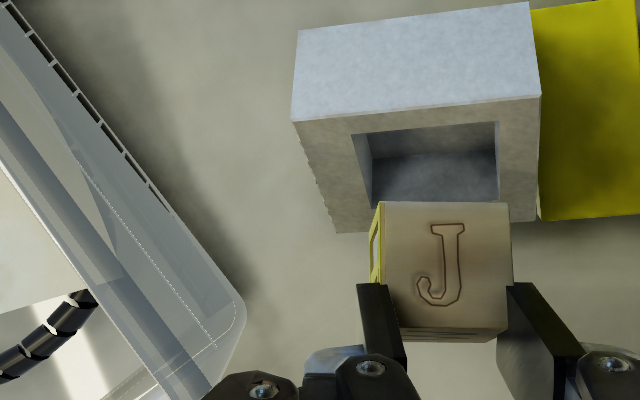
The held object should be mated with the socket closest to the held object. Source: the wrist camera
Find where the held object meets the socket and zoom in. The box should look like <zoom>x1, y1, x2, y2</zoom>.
<zoom>210, 70, 530, 390</zoom>
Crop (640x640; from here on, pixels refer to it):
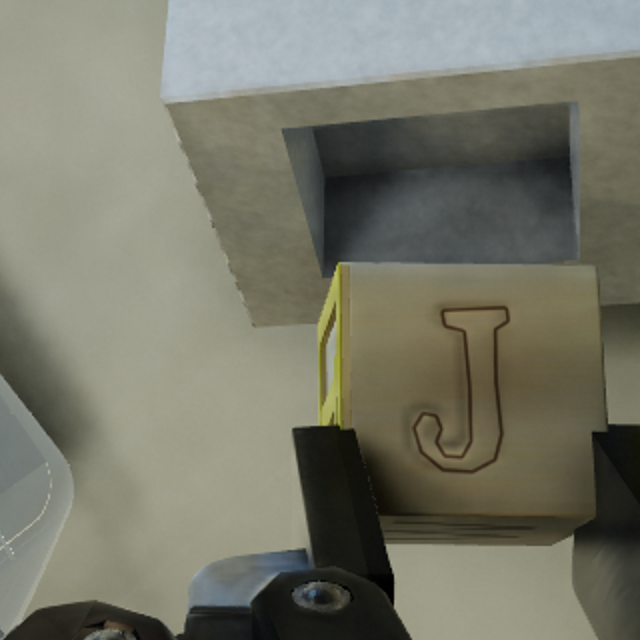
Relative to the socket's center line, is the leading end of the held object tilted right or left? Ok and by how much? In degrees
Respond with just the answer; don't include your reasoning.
0 deg
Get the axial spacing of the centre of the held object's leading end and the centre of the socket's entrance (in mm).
12.9 mm
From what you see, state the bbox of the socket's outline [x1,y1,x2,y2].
[277, 100, 582, 278]
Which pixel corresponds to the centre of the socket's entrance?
(438,198)
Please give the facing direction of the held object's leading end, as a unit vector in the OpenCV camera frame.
[0.01, -0.95, 0.30]
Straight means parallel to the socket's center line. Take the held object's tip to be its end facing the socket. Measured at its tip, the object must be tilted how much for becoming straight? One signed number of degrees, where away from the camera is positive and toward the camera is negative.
+15°
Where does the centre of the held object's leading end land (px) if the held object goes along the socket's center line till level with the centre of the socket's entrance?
(444,211)
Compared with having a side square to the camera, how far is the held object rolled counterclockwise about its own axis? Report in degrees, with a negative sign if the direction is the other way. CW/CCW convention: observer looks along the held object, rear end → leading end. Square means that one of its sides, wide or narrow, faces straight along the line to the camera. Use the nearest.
-9
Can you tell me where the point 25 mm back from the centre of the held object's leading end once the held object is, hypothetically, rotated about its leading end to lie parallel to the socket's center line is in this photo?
(454,482)
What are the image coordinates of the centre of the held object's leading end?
(447,296)
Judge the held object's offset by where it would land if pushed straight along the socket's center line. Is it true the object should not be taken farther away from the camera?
Yes
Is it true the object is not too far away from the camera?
No
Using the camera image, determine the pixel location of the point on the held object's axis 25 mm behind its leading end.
(454,497)
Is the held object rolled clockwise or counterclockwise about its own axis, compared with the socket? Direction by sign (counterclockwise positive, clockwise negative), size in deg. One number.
-13
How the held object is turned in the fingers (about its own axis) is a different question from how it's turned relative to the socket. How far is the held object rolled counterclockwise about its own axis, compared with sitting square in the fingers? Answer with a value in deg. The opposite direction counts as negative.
1
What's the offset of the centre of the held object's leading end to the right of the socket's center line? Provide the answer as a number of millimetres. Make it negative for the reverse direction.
0.7
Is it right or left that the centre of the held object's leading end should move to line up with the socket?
left
